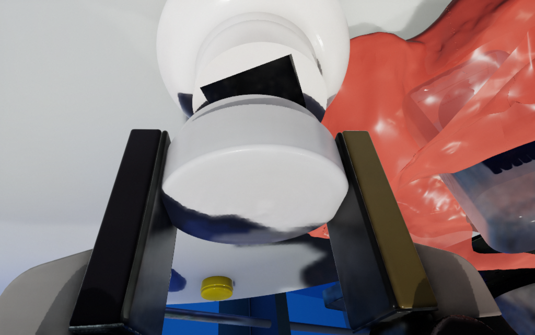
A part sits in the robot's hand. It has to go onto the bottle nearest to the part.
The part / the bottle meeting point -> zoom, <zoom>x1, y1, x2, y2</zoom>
<zoom>130, 10, 410, 290</zoom>
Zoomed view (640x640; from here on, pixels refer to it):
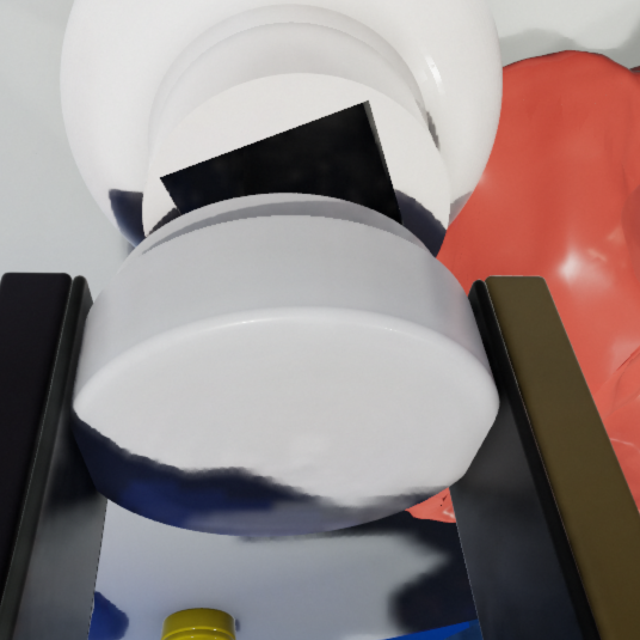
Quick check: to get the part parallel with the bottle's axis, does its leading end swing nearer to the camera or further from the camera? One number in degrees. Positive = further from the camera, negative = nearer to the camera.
7.3
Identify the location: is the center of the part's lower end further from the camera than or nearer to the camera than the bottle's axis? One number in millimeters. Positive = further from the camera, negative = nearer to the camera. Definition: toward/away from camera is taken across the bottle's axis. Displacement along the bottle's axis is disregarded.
9.0
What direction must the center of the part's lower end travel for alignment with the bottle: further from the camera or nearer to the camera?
Nearer
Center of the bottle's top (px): (298, 229)
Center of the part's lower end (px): (280, 328)
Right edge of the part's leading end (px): (445, 314)
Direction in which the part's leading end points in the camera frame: [-0.08, -0.79, 0.60]
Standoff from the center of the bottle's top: 5.2 mm
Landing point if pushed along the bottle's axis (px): (278, 298)
